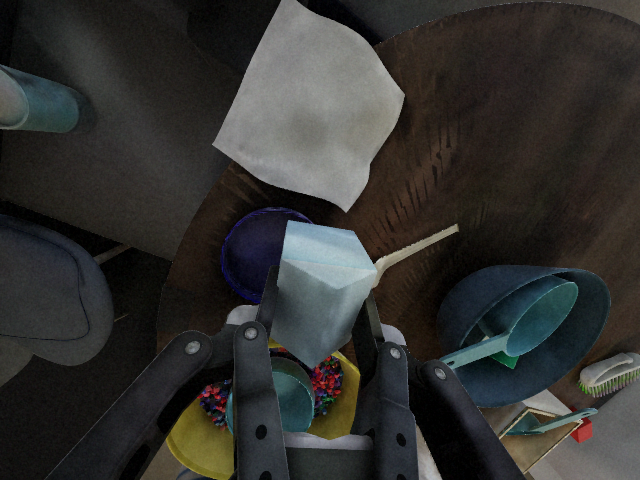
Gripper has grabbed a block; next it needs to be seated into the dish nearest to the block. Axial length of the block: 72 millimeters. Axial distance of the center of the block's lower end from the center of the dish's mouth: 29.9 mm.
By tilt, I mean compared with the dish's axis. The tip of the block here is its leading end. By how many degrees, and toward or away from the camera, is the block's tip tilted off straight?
4.4 degrees, toward the camera.

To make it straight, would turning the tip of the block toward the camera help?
No

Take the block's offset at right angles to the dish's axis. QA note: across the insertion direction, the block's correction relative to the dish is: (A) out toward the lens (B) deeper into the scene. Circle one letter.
B

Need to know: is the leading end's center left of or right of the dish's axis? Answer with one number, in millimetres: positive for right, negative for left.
30.9

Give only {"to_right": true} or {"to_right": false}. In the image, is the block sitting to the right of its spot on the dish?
{"to_right": true}
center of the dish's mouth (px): (275, 261)
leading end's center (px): (314, 256)
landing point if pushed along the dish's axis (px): (309, 241)
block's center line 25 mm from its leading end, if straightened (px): (319, 272)
